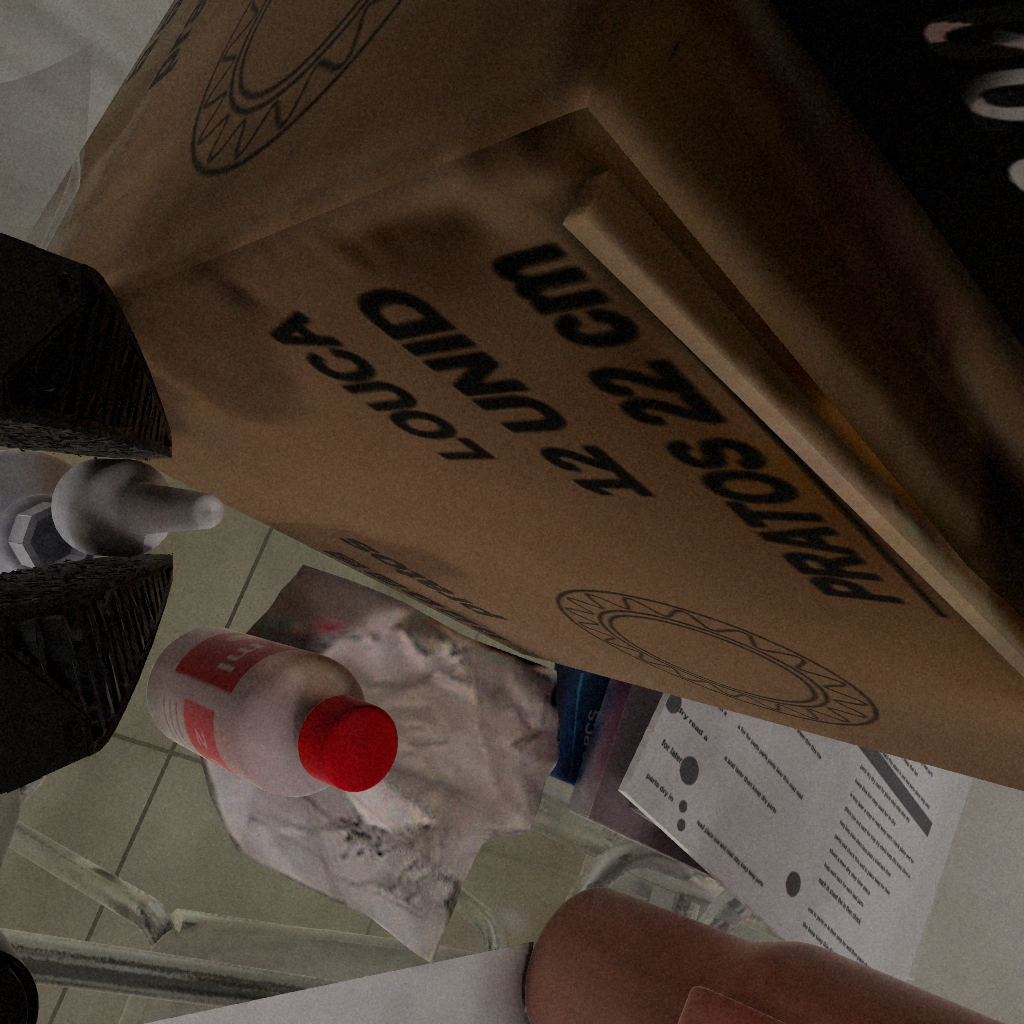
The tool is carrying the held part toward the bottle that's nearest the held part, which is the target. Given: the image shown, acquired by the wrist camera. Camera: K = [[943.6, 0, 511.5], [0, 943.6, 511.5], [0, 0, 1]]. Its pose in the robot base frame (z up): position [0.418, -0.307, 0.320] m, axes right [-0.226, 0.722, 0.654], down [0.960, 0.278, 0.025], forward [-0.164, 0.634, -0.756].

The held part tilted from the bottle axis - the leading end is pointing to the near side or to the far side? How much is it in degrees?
near side, 7 degrees
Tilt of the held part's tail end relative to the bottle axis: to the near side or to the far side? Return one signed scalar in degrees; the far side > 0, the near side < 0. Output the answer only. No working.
+7
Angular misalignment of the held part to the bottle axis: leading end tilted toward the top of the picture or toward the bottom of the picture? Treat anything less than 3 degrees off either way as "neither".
neither
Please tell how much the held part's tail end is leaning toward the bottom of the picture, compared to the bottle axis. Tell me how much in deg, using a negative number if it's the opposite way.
-1
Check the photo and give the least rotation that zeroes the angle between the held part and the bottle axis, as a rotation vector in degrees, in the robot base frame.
[7, 2, 0]
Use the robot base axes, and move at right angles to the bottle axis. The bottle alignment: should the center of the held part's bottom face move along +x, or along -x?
+x
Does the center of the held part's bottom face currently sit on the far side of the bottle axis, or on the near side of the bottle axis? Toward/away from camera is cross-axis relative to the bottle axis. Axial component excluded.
far side
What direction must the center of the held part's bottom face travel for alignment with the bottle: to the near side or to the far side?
near side
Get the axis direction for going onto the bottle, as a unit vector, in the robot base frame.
[0.00, 0.00, -1.00]
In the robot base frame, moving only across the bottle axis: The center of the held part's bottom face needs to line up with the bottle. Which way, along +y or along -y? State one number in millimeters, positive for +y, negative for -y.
-3
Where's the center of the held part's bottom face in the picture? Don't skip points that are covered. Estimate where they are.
(98, 507)
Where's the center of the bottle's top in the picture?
(62, 539)
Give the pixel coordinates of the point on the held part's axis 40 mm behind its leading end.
(203, 510)
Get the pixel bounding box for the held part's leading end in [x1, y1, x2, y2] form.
[48, 458, 144, 555]
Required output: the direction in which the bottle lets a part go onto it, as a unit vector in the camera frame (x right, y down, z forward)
[-0.65, -0.03, 0.76]
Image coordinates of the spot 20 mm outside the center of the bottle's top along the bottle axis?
(93, 544)
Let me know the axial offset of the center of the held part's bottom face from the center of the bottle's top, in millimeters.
6 mm
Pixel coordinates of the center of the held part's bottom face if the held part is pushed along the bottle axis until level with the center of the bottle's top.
(89, 506)
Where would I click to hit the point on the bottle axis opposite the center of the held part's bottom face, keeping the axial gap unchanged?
(70, 541)
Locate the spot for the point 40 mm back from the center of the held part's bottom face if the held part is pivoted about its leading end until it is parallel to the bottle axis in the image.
(174, 512)
